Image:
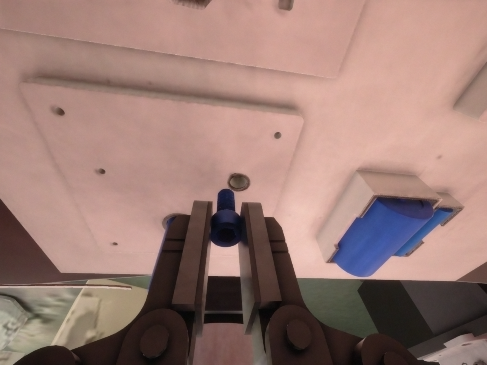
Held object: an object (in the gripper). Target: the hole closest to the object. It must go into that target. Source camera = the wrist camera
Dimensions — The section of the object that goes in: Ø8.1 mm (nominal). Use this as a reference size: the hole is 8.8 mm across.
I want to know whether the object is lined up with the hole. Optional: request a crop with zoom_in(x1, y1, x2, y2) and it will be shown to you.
zoom_in(170, 160, 270, 260)
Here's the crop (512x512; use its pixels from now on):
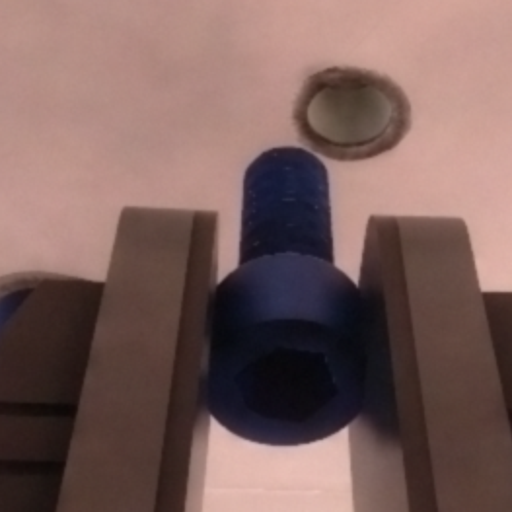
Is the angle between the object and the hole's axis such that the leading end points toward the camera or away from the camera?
Away
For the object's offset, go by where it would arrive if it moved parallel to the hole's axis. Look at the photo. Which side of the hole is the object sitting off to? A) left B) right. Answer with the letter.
A
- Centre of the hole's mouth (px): (349, 115)
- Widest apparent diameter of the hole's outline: 85 px
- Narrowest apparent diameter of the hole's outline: 66 px
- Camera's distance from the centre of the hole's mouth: 11.0 cm
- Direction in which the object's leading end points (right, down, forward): [-0.08, -0.48, 0.87]
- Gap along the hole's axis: 10 mm
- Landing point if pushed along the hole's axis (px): (287, 113)
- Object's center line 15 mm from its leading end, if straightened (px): (282, 299)
